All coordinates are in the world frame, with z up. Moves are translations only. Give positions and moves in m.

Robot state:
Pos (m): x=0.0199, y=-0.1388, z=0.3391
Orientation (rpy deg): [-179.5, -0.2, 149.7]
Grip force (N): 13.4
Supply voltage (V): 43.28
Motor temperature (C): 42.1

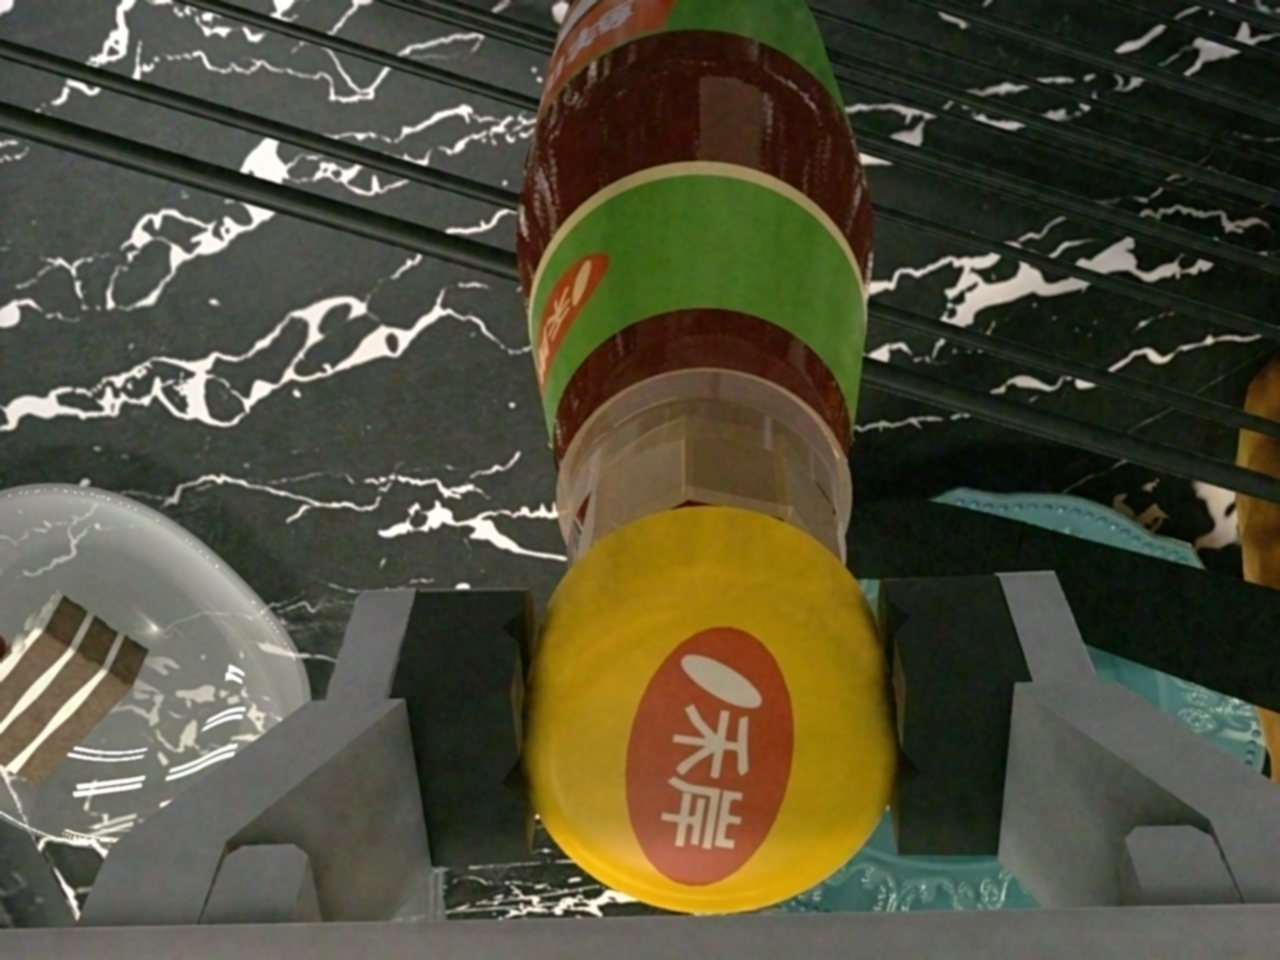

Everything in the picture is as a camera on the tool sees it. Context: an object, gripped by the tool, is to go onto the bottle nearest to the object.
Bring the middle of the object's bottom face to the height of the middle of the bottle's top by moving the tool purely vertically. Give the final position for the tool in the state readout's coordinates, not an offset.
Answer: x=0.0199, y=-0.1388, z=0.3318
